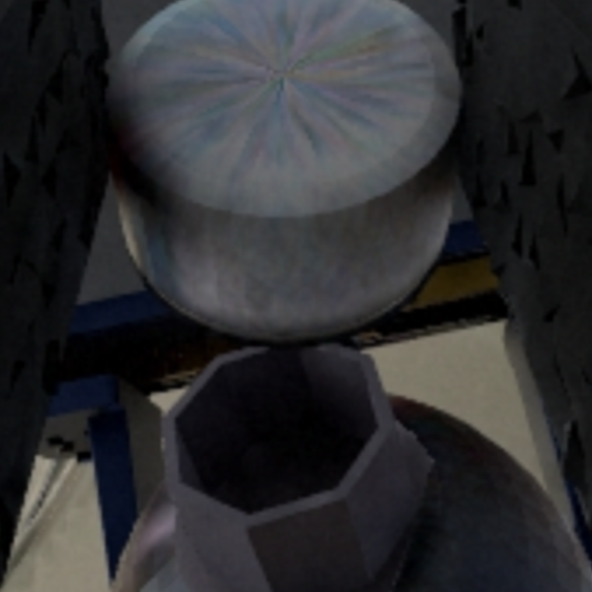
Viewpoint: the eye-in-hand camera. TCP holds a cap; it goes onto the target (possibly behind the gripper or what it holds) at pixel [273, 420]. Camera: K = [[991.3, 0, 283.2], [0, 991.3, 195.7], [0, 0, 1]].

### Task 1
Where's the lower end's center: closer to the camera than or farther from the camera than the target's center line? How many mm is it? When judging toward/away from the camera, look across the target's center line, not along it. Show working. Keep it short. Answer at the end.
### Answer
Lower end at [285, 212], target at [273, 420]
Gap along the axis ≈ 22.1 mm
Pushed straight on, it lands at [328, 365]
Its miss has a component of 35.1 px farther from the camera
Scale that way ≈ 6.65 px/mm
Offset = 35.1 / 6.65 = 5.3 mm
So: 5.3 mm farther
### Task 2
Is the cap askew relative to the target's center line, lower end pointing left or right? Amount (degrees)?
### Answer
8° left
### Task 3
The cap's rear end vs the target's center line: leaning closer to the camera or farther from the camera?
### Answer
Closer
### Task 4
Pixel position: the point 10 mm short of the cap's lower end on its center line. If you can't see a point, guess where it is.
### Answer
[283, 142]
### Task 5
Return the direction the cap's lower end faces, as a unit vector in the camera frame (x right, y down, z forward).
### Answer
[0.03, 0.66, 0.75]
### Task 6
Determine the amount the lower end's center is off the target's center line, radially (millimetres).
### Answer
9.2
